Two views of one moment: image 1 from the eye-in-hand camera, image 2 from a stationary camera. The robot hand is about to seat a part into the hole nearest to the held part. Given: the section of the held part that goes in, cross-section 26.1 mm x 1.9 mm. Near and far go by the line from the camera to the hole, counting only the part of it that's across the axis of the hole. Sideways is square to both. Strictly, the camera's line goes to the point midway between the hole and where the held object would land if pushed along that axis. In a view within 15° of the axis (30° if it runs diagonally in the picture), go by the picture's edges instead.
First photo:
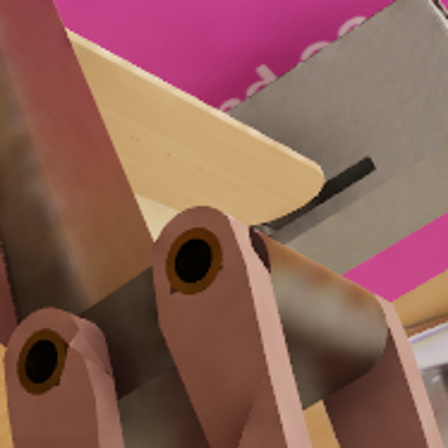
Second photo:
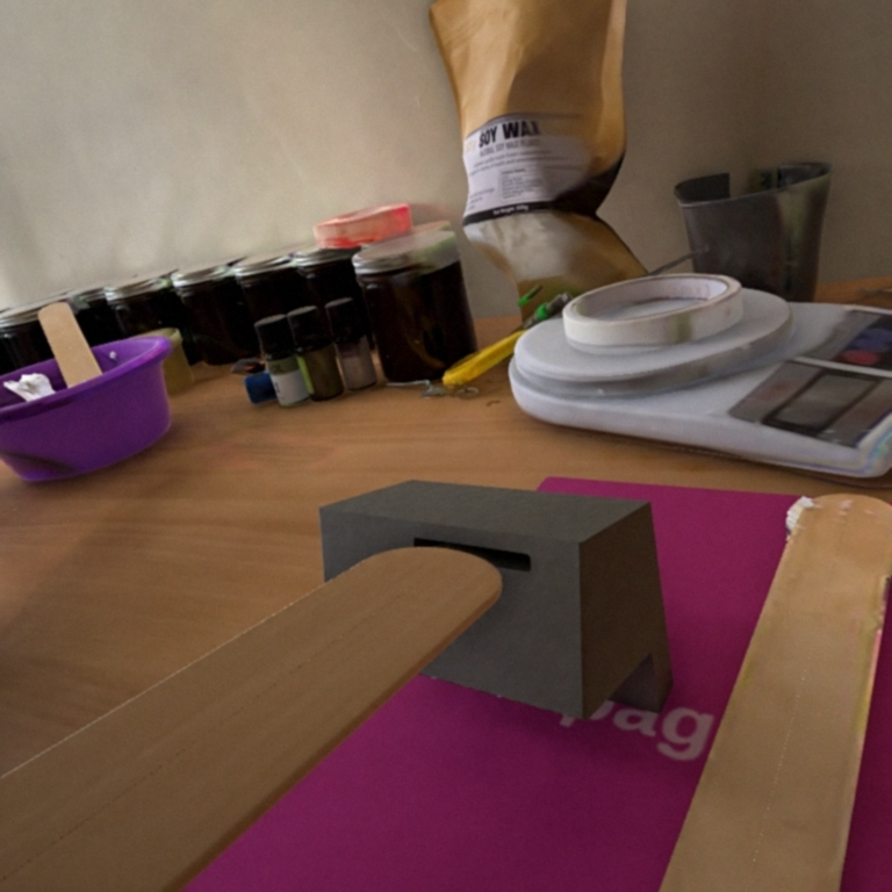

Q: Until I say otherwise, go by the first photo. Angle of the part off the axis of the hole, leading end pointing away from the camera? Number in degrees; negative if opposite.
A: -5.8
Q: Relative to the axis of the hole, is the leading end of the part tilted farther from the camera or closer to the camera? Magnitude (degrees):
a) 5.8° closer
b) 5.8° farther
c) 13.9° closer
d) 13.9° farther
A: a
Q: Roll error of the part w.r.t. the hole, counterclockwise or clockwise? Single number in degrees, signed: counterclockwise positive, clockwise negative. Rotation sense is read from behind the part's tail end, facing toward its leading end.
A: -7.1
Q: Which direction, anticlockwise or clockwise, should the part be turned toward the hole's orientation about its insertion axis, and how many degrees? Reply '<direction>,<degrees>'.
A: anticlockwise,7.1
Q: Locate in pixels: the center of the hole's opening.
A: [318, 196]
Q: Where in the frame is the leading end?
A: [291, 208]
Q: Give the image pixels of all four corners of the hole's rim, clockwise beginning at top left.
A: [260, 222], [369, 155], [377, 169], [268, 236]
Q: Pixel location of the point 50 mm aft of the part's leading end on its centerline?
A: [156, 144]
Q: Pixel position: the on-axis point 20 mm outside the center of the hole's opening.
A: [281, 174]
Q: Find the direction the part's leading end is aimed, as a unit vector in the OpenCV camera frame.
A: [0.60, 0.36, 0.72]
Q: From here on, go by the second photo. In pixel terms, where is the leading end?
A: [462, 555]
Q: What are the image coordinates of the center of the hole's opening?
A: [469, 553]
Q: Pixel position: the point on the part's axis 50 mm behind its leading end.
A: [273, 688]
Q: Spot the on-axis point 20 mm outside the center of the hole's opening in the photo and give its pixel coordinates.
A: [407, 583]
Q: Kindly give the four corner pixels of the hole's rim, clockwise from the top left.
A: [413, 536], [530, 554], [531, 572], [414, 553]
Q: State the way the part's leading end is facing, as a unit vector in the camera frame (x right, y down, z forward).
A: [0.50, -0.21, 0.84]
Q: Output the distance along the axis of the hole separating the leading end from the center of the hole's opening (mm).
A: 8.6 mm
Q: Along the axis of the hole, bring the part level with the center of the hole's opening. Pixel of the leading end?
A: [486, 543]
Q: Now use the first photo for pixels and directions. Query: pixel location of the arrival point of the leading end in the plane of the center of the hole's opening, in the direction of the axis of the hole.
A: [307, 217]
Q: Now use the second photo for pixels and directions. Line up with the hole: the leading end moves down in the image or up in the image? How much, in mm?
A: down, 0.3 mm
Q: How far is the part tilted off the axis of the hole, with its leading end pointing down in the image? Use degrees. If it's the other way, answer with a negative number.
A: -5.7
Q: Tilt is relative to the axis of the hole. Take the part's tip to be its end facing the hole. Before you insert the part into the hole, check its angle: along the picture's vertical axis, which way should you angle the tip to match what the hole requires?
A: Down
